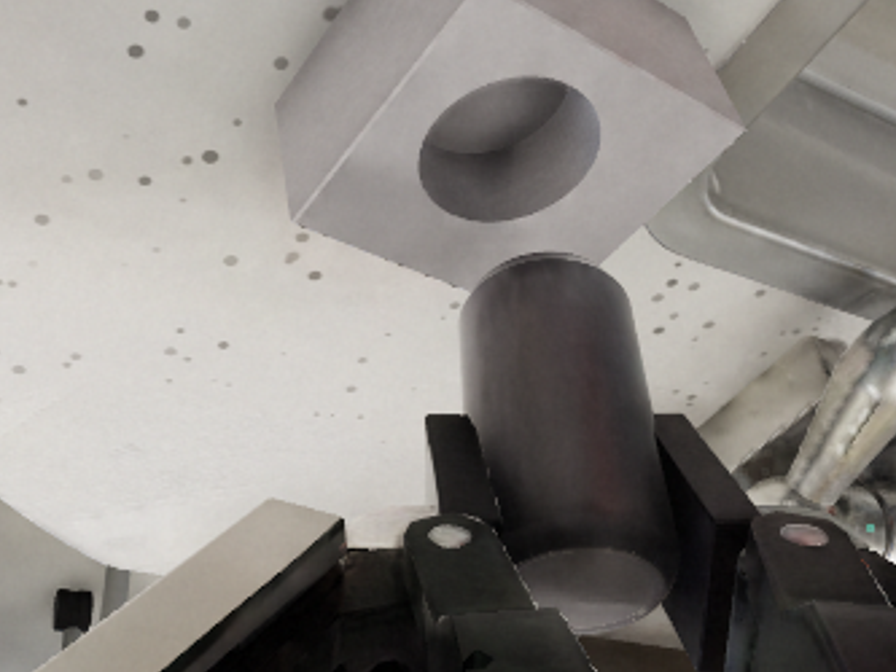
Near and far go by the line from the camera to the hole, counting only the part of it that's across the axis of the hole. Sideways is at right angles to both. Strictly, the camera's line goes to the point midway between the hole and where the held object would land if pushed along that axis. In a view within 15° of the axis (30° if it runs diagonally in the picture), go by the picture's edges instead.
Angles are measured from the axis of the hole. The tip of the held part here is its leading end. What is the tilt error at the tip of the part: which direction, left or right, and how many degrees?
Right, 7°
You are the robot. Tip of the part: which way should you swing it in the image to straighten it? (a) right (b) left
b
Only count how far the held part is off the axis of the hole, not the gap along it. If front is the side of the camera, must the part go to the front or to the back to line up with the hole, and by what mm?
To the front, 14.8 mm.
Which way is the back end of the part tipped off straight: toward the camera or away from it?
The back end is tipped toward the camera.
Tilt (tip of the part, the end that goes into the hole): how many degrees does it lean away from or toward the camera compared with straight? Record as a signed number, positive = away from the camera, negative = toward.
6°
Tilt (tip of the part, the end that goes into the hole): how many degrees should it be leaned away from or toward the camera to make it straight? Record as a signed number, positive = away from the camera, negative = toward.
-6°
